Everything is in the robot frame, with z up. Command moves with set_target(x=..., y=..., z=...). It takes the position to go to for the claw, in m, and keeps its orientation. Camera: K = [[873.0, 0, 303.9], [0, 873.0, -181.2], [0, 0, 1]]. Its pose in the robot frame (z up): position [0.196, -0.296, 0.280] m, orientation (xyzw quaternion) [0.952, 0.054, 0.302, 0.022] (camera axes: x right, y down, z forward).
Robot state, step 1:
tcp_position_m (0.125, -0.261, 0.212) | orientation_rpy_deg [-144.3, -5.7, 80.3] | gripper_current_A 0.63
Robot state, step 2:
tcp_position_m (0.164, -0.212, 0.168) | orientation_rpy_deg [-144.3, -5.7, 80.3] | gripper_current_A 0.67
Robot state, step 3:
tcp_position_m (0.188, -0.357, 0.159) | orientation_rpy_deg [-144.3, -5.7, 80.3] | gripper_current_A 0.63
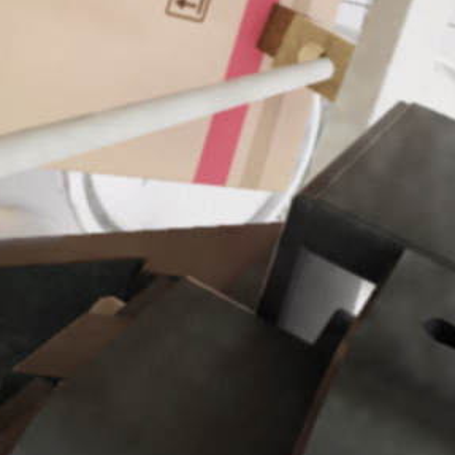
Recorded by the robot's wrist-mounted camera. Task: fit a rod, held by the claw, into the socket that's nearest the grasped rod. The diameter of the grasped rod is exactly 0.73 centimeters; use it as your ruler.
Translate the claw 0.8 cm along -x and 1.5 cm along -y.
set_target(x=0.180, y=-0.372, z=0.159)
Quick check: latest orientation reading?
[-144.3, -5.7, 80.3]
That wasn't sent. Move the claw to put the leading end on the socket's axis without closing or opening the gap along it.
set_target(x=0.185, y=-0.355, z=0.151)
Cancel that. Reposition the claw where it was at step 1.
set_target(x=0.125, y=-0.261, z=0.212)
